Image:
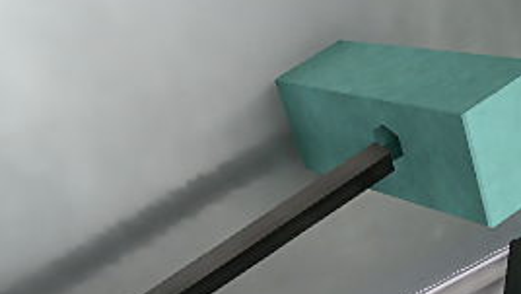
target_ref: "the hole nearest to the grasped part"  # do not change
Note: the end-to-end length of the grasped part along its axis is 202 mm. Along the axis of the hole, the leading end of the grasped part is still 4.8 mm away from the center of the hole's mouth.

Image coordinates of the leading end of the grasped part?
(380, 158)

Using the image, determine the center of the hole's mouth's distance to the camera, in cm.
21.5 cm

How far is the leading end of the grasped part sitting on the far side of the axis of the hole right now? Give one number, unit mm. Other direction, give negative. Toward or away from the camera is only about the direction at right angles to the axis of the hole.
-1.7

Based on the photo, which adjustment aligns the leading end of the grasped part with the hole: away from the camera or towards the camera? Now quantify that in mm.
1.7 mm away

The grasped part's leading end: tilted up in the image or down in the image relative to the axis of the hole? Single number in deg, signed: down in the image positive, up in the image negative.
-0.4

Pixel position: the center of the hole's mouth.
(388, 142)

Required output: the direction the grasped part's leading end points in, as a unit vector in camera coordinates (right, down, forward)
[0.82, -0.52, 0.25]

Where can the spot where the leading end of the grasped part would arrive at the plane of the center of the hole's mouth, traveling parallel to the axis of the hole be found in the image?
(396, 148)

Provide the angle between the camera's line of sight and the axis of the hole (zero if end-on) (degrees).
58.6

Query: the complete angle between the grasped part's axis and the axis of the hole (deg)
0.6
